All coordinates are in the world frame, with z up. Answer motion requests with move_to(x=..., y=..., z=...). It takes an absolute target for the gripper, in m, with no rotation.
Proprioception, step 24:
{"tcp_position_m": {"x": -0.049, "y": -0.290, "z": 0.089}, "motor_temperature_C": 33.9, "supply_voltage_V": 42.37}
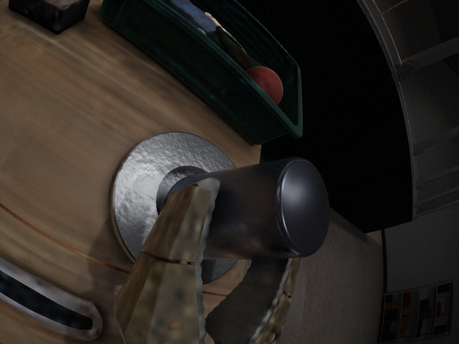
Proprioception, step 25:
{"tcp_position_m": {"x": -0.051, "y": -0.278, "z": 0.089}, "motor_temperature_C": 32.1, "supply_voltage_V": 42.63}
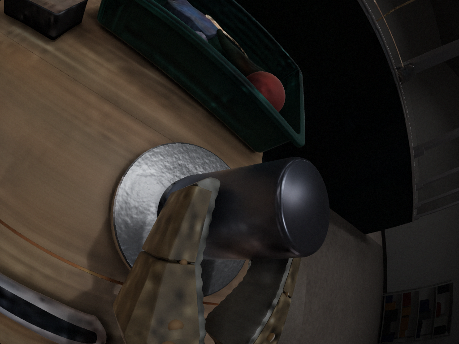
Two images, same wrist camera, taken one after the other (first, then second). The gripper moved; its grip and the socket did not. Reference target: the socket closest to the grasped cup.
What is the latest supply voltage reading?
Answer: 42.63 V
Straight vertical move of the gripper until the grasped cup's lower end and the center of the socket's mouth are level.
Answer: move_to(x=-0.051, y=-0.278, z=0.078)
